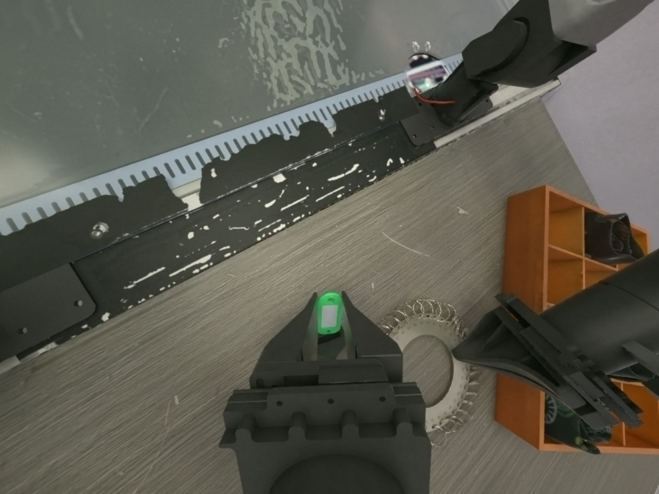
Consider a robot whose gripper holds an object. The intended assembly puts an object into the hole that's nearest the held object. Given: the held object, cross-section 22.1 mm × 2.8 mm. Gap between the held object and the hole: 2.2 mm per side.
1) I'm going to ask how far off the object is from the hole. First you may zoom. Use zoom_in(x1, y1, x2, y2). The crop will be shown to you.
zoom_in(290, 260, 390, 360)
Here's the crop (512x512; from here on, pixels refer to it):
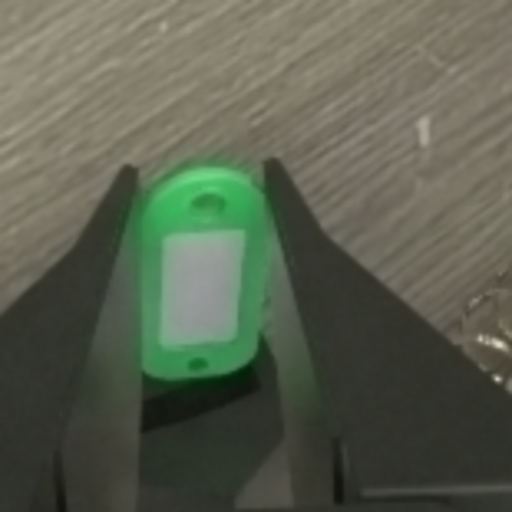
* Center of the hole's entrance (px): (193, 399)
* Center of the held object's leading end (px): (195, 373)
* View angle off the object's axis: 37.1°
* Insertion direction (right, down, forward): [0.05, 0.86, 0.50]
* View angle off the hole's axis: 36.0°
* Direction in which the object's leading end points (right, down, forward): [-0.04, 0.86, 0.50]
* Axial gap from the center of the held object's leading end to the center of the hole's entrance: 12 mm
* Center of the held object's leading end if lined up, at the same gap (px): (190, 359)
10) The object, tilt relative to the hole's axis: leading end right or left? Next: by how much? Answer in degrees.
Left, 5.4°
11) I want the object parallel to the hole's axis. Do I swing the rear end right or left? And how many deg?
Left, 5.4°
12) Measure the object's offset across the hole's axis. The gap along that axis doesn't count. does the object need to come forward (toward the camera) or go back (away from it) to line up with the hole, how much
back, 3 mm
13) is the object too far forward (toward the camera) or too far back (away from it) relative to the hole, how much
too far forward, 3 mm
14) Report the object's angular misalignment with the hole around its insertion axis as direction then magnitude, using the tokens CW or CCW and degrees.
CW 12.1
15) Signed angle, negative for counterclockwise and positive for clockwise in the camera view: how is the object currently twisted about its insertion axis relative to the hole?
12.1°
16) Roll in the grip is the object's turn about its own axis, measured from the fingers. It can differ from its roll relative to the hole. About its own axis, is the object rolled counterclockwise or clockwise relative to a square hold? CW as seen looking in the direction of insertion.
Counterclockwise
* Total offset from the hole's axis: 3 mm
